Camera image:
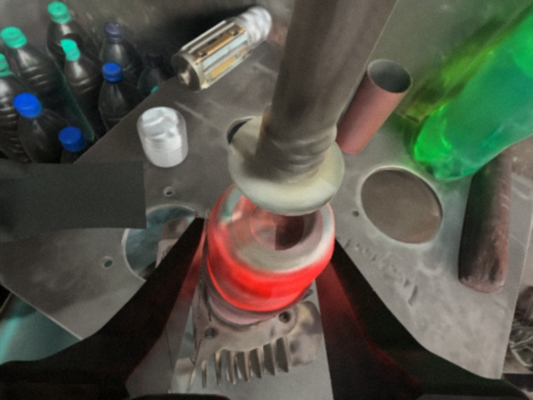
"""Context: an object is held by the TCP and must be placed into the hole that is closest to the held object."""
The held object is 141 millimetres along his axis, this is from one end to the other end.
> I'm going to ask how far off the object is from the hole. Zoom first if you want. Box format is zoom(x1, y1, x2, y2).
zoom(170, 160, 390, 380)
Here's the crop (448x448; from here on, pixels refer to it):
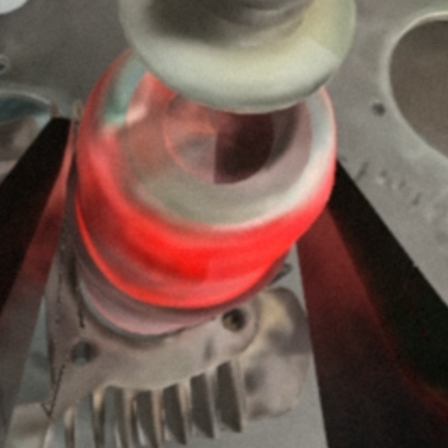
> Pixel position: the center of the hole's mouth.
(149, 264)
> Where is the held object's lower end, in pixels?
(151, 259)
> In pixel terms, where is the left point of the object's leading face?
(81, 257)
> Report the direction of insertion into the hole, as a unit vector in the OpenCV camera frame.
[-0.16, 0.44, 0.88]
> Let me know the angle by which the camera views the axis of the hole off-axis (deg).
12
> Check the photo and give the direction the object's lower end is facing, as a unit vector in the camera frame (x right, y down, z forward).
[-0.13, 0.38, 0.92]
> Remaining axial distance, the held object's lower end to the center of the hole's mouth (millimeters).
Hard to tell when looking along the axis: roughly 0 to 21 mm. A side view would settle it.
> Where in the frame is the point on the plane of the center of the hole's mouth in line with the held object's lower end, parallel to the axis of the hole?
(149, 263)
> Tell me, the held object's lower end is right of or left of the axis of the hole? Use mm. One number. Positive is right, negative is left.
0
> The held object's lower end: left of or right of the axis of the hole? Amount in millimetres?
0 mm
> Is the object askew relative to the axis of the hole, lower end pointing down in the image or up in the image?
up
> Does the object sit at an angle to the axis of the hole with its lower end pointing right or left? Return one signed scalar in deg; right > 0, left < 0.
1
